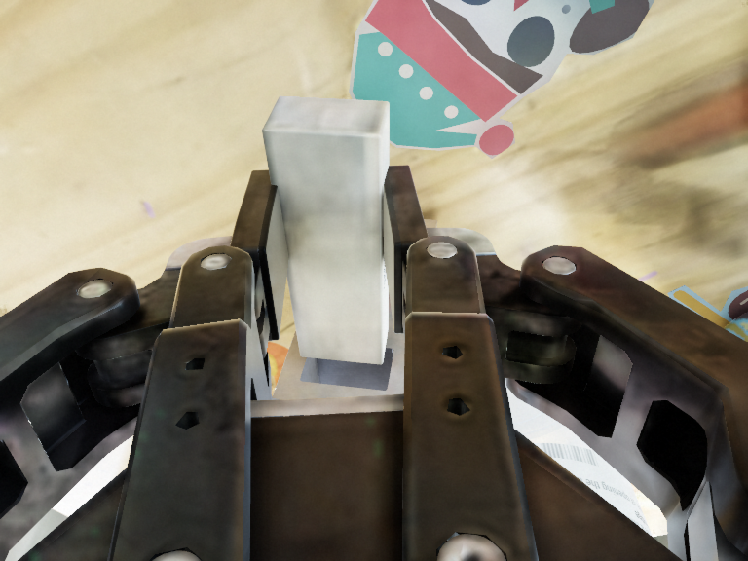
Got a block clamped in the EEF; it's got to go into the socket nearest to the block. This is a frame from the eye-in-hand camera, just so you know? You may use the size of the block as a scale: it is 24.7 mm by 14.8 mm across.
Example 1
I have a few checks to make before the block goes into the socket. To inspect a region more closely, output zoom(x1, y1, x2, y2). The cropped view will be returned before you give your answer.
zoom(110, 40, 480, 410)
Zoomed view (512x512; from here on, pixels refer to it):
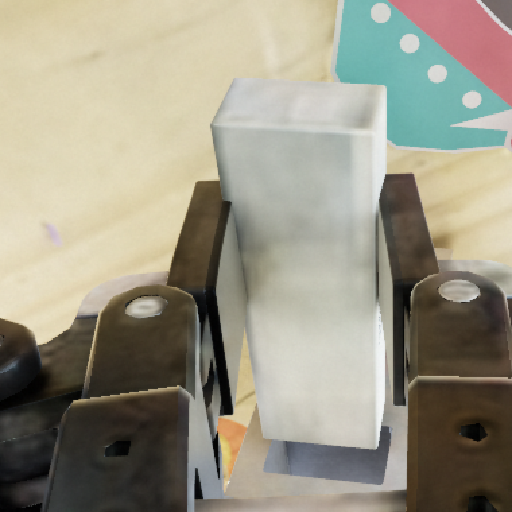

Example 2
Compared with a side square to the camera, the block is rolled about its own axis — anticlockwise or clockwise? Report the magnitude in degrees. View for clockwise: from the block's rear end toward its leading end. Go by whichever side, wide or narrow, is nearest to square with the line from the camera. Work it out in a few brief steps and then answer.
Across its leading end, its midline runs from [270, 412] to [381, 423]
Square to the camera, that would run from [268, 422] to [381, 413]
So it's rolled about 13° clockwise
Answer: clockwise, 13 deg

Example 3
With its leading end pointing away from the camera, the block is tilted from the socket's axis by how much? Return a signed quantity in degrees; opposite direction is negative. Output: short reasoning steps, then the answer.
Leading end at [325, 418]
50 mm back along its center line: [310, 235]
If it were straight, that would be at [305, 228]
The difference has a component of 6.8 px nearer to the camera
At about 3.34 px/mm, that's 6.8 / 3.34 = 2.0 mm
Its rear end leans asin(2.0 / 50) = 2° that way, so its leading end points further from the camera
Answer: 2

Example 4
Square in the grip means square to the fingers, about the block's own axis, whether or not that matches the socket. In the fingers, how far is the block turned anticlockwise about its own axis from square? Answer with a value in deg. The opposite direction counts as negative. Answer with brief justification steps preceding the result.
Across its leading end, its midline runs from [270, 412] to [381, 423]
Square in the fingers, that would run from [268, 421] to [381, 414]
So it's rolled about 11° clockwise
Answer: -11

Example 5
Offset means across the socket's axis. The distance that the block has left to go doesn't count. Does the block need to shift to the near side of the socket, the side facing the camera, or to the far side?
near

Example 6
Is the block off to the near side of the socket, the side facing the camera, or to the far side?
far

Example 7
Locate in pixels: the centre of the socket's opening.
[329, 448]

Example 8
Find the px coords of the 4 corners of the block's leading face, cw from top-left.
[277, 387], [385, 397], [377, 451], [262, 439]

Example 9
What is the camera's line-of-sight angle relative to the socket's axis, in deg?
39 deg

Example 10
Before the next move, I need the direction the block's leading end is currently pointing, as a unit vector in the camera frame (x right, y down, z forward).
[0.01, 0.71, 0.71]

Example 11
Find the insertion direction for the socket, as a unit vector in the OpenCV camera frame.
[0.03, 0.73, 0.68]
